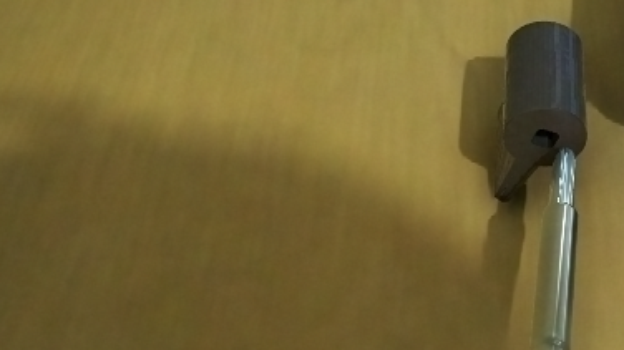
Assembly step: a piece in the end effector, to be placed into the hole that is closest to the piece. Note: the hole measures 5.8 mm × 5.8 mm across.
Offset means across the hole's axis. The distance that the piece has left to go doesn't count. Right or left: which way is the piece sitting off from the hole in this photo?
right
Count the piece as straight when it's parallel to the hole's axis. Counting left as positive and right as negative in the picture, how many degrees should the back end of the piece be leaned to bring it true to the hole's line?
-4.2°
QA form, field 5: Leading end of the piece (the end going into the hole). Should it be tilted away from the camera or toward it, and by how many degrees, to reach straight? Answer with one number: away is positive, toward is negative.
-5.1°
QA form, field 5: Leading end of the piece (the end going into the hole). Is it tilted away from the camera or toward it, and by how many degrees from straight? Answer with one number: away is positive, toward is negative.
5.1°
